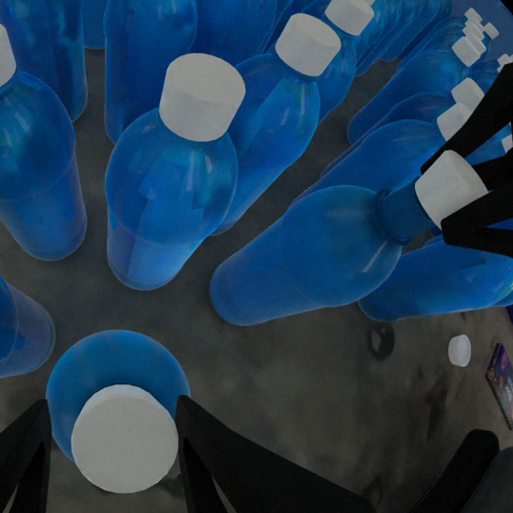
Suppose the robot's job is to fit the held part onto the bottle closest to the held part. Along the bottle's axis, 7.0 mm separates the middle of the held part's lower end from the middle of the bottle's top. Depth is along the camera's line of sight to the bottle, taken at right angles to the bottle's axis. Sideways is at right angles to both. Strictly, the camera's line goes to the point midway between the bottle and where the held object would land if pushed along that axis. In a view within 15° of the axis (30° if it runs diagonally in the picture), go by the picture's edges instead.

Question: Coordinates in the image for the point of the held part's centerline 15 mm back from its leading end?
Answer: (458, 188)
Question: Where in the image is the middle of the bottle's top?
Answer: (427, 200)
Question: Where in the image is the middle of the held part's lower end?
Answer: (437, 207)
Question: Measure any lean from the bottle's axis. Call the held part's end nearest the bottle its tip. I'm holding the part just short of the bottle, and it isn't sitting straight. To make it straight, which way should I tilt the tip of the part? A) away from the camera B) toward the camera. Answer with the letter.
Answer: A
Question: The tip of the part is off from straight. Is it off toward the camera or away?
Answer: toward
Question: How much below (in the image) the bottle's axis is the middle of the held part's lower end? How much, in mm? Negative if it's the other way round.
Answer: 5.2
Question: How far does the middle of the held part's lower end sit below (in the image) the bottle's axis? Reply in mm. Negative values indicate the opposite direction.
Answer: 5.2
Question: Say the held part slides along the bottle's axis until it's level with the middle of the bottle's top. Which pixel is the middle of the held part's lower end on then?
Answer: (427, 212)
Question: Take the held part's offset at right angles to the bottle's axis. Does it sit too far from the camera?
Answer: No.
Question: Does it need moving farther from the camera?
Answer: Yes.
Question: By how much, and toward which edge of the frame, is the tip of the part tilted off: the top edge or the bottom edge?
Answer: 14° toward the bottom edge
